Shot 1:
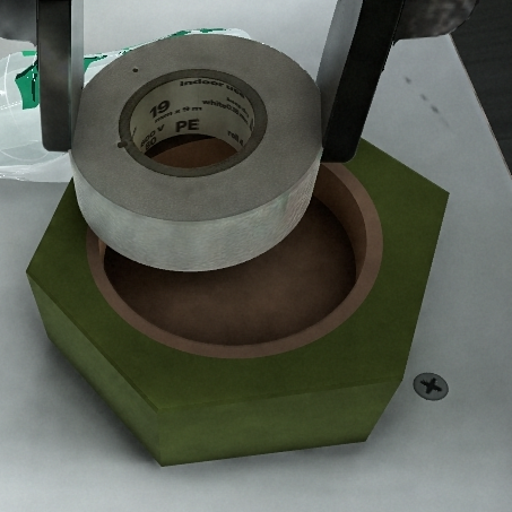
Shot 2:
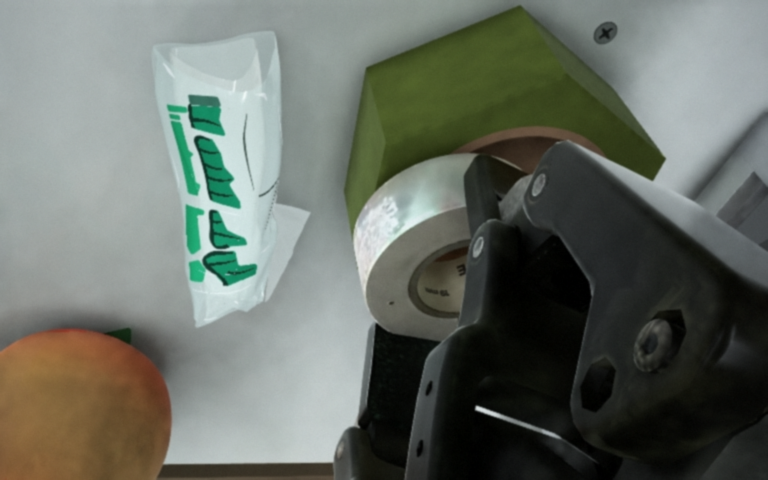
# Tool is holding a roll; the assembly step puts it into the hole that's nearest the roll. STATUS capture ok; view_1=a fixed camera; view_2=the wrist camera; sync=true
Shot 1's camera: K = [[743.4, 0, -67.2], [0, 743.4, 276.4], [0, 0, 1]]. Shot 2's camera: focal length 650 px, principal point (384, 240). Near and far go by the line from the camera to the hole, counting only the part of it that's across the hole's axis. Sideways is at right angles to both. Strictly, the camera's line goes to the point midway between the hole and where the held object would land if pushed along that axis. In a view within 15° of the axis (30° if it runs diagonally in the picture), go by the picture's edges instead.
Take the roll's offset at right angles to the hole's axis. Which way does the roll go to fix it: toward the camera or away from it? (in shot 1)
Toward the camera, 15.8 mm.
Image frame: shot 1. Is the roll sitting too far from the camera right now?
Yes
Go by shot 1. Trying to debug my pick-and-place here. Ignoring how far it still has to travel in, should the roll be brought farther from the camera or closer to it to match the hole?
Closer
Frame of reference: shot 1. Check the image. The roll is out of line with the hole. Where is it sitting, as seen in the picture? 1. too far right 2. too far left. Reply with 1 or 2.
2
